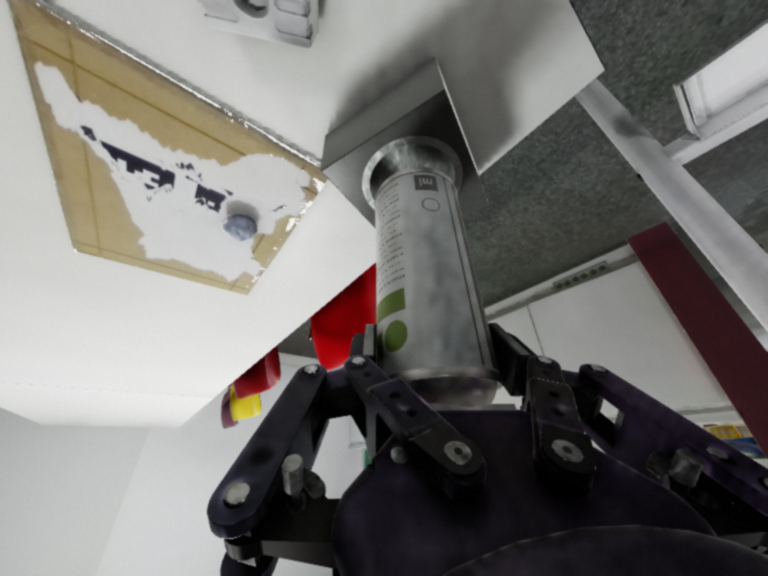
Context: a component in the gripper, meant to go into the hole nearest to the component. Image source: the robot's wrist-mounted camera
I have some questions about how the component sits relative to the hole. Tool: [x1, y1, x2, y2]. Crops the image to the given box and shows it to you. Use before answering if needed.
[230, 130, 580, 480]
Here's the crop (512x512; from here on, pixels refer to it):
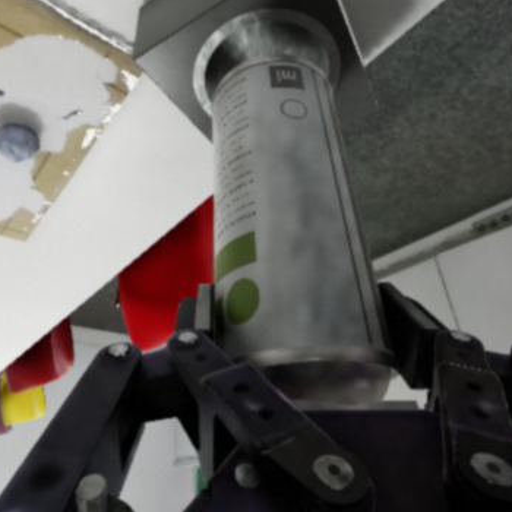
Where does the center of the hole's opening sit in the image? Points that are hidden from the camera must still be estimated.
(266, 80)
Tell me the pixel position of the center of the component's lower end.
(271, 107)
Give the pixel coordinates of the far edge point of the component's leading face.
(276, 148)
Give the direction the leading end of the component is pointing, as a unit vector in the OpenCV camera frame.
[-0.02, -0.85, 0.52]
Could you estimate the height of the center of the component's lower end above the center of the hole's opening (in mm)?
18.6 mm
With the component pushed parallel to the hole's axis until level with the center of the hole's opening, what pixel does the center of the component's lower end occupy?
(268, 85)
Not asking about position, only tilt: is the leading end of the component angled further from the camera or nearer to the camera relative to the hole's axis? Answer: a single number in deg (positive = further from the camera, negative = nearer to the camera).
0
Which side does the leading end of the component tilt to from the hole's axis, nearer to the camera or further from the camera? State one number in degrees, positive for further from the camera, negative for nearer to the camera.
0
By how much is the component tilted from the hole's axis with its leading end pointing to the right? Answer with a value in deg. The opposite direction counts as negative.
0
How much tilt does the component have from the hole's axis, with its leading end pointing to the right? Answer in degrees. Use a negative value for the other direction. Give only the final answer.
0
